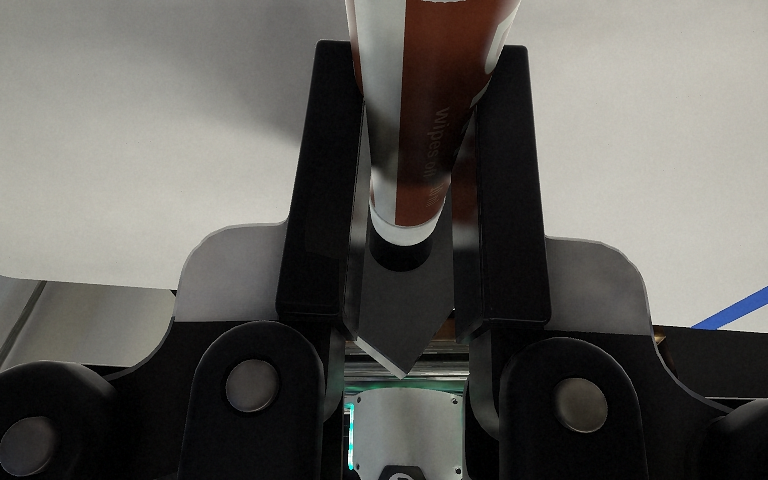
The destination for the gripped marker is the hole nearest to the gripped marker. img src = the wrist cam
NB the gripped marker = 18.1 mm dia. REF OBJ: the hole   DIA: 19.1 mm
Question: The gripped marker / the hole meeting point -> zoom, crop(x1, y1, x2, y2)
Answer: crop(270, 0, 630, 360)
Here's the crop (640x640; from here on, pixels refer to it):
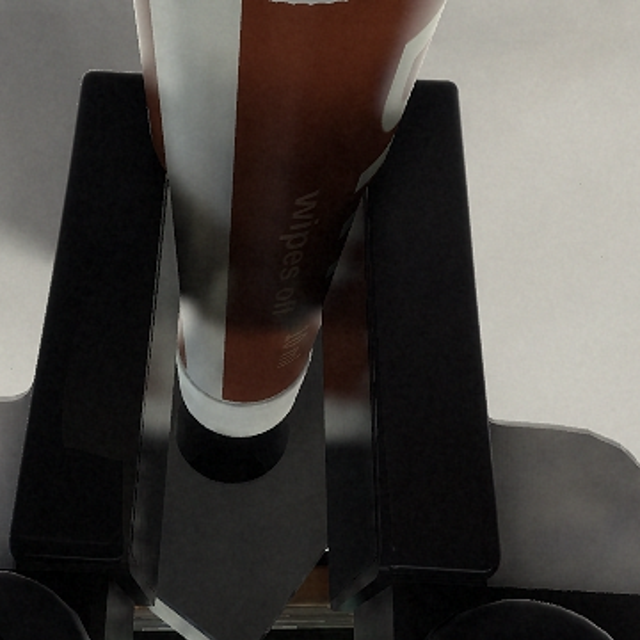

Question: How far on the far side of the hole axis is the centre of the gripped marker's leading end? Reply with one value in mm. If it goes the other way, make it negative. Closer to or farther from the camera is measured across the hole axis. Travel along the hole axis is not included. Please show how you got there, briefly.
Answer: Leading end at (238, 380), hole at (232, 427)
Gap along the axis ≈ 11.7 mm
Pushed straight in, it lands at (235, 408)
Its miss has a component of 20.0 px to the far side
Scale that way ≈ 5.59 px/mm
Offset = 20.0 / 5.59 = 3.6 mm
=> 3.6

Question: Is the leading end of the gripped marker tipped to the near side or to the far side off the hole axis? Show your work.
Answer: If it were straight, the gripped marker would be seen about 24° from end-on
It's seen about 17° from end-on
Its rear end leans 24 - 17 = 7° to the near side, so its leading end points to the far side
=> Far side

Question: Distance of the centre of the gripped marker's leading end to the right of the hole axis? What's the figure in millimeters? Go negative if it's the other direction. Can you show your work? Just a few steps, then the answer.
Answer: Leading end at (238, 380), hole at (232, 427)
Gap along the axis ≈ 11.7 mm
Pushed straight in, it lands at (235, 408)
Its miss has a component of 1.6 px right
Scale that way ≈ 5.98 px/mm
Offset = 1.6 / 5.98 = 0.3 mm
=> 0.3

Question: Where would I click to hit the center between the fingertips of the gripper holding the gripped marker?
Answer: (261, 162)

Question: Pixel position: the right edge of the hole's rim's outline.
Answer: (289, 434)

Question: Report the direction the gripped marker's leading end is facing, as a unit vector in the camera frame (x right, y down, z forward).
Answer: [0.01, 0.24, 0.97]

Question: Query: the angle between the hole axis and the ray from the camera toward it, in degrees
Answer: 20°

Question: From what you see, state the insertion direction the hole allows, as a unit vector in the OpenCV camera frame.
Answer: [0.00, 0.34, 0.94]

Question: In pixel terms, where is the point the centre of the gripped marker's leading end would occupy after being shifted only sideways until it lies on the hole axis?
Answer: (234, 401)

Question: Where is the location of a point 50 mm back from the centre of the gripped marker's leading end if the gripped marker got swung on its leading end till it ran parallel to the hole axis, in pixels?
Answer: (263, 156)
